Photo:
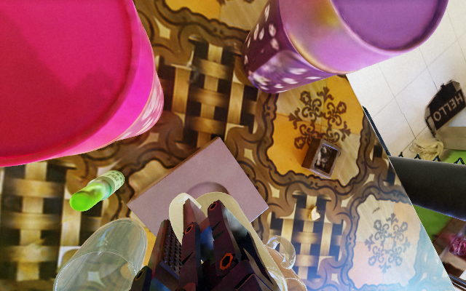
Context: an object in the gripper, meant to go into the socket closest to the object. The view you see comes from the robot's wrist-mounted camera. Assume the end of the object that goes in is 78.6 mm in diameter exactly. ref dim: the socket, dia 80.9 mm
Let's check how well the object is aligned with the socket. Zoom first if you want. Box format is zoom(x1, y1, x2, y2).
zoom(150, 160, 260, 270)
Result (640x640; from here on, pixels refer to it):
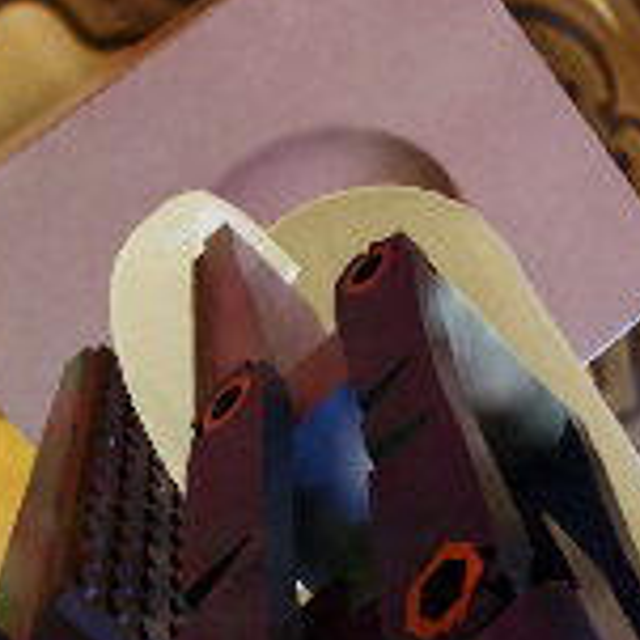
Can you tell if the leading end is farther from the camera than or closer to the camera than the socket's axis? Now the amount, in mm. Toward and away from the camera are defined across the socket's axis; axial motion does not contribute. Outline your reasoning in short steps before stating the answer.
Leading end at [370, 347], socket at [330, 276]
Gap along the axis ≈ 33.5 mm
Pushed straight in, it lands at [351, 288]
Its miss has a component of 19.3 px farther from the camera
Scale that way ≈ 3.6 px/mm
Offset = 19.3 / 3.6 = 5.4 mm
Answer: 5.4 mm farther
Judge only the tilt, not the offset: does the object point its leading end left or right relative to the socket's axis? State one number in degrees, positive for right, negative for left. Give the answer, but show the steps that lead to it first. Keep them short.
Leading end at [370, 347]
10 mm back along its center line: [378, 369]
If it were straight, that would be at [377, 368]
The difference has a component of 0.3 px right
At about 4.56 px/mm, that's 0.3 / 4.56 = 0.1 mm
Its rear end leans asin(0.1 / 10) = 1° that way, so its leading end points left
Answer: -1
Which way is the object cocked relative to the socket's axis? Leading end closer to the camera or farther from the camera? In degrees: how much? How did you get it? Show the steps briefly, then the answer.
If it were straight, the object would be seen about 28° from end-on
It's seen about 30° from end-on
Its rear end leans 30 - 28 = 2° farther from the camera, so its leading end points closer to the camera
Answer: 2° closer
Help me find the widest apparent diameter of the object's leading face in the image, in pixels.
350
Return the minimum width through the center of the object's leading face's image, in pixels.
304
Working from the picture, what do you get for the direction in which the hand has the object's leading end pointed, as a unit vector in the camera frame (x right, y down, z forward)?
[-0.27, -0.11, 0.96]
